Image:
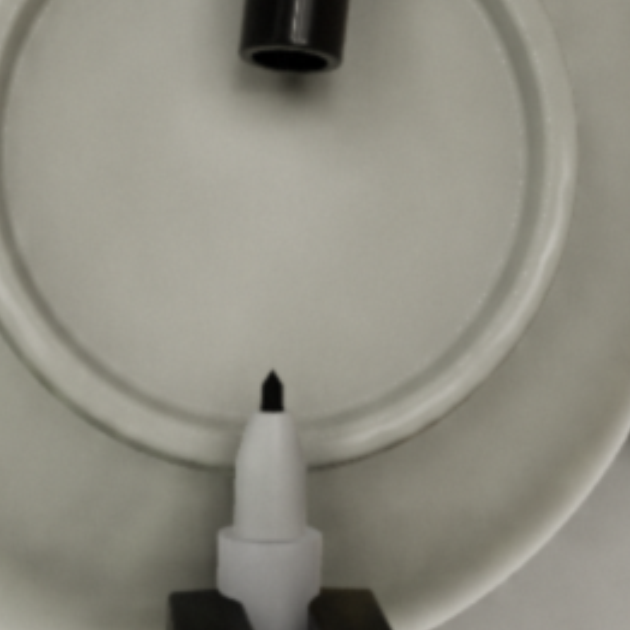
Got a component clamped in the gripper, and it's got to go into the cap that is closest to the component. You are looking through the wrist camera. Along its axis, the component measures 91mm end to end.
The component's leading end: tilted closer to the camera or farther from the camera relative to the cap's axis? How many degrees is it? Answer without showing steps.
12 degrees closer
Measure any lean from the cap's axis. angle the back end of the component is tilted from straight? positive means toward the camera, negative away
-12°
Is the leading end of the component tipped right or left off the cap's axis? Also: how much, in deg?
6 degrees left
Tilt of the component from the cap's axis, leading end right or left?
left
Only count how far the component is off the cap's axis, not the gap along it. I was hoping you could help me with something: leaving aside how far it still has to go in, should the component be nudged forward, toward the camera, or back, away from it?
back
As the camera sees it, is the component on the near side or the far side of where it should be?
the near side
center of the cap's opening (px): [289, 60]
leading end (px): [272, 368]
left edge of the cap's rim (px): [251, 56]
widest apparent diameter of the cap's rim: 78 px
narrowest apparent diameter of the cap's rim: 21 px
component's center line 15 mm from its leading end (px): [269, 523]
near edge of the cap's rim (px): [290, 49]
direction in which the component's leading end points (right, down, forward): [0.00, -0.97, -0.26]
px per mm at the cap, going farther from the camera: 2.8
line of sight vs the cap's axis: 75 degrees
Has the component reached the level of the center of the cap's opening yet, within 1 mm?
no
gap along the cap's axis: 30 mm
